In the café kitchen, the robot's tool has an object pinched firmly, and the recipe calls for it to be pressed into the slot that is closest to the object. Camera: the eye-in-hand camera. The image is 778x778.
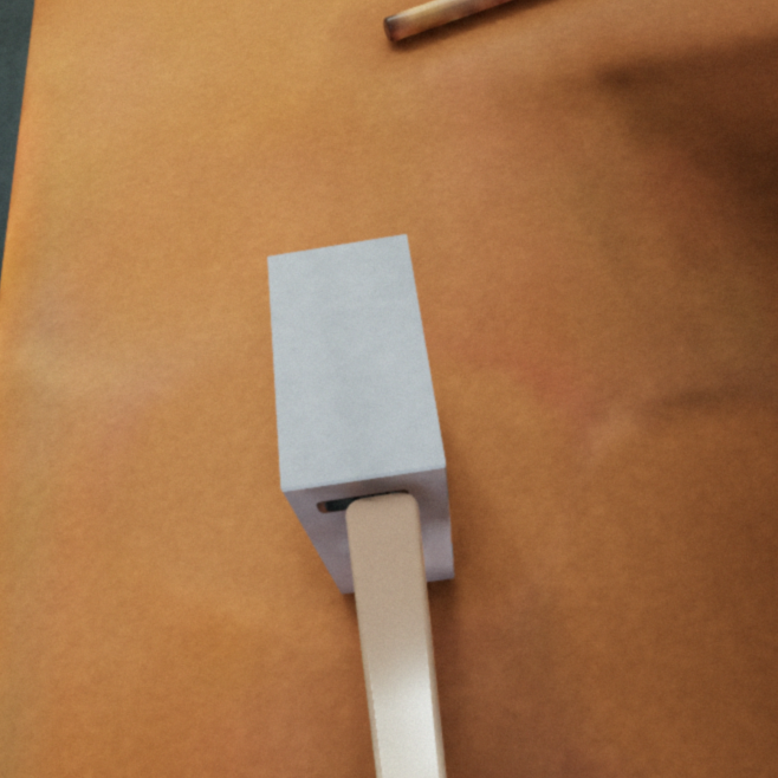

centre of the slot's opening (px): (363, 501)
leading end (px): (380, 499)
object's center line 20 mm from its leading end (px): (392, 600)
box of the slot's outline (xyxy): [322, 491, 402, 511]
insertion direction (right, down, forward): [-0.11, -0.87, 0.48]
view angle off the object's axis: 47°
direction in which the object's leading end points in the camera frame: [-0.08, -0.64, 0.77]
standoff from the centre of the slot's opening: 2.0 mm
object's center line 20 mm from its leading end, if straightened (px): (395, 622)
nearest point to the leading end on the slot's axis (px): (364, 512)
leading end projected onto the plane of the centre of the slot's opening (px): (379, 488)
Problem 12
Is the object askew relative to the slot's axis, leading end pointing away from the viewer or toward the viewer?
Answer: away
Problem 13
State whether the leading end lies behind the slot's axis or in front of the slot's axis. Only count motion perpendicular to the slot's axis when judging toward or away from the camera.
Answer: in front
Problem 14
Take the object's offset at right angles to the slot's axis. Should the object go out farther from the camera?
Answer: Yes
